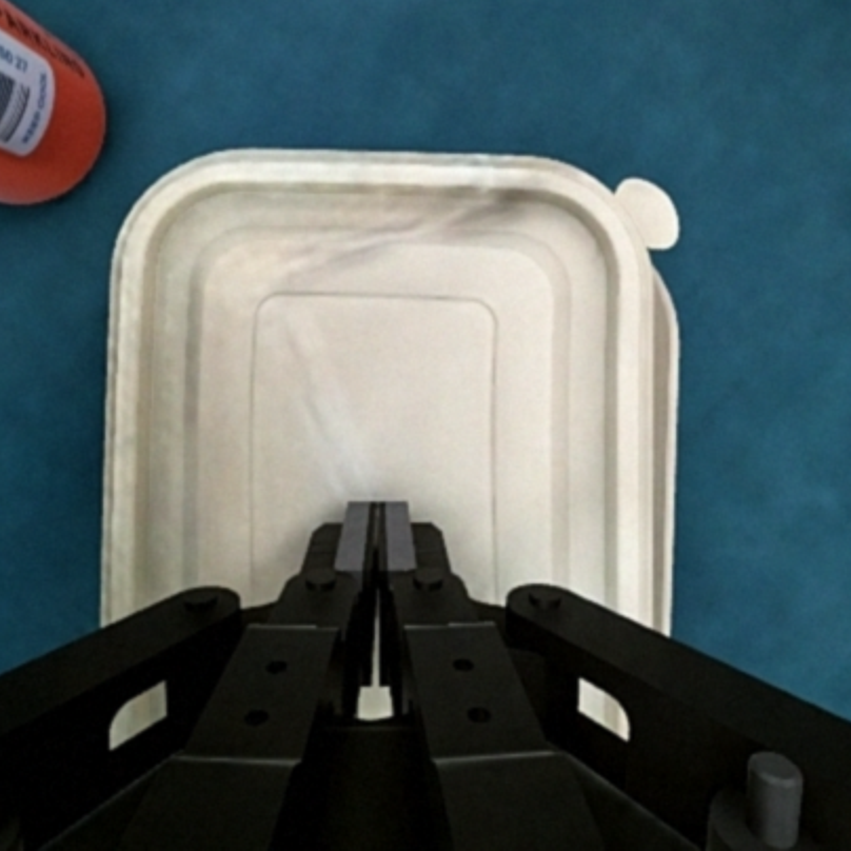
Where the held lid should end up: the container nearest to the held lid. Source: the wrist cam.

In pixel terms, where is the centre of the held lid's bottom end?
(388, 534)
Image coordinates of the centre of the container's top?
(416, 572)
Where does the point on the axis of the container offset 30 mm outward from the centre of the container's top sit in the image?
(420, 623)
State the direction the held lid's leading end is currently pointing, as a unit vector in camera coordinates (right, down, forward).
[-0.03, 0.02, 1.00]
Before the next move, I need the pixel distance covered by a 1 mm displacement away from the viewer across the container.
3.8
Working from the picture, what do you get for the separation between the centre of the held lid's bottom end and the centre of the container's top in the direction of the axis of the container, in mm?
11.1
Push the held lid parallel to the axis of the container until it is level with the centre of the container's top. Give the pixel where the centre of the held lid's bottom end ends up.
(388, 521)
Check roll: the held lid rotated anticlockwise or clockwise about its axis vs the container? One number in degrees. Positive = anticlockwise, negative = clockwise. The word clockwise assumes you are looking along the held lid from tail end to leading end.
-1
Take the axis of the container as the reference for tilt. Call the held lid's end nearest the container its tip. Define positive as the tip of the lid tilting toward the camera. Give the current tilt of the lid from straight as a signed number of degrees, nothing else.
-3
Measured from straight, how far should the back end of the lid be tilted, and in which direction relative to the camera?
3°, away from the camera
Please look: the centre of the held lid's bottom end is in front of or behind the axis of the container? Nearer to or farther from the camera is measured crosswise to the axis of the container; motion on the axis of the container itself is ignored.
in front
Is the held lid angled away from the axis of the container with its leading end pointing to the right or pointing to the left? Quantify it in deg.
1° left
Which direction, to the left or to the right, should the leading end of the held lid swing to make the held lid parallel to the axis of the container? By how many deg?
1° right
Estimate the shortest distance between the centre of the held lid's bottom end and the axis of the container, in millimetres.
15.5
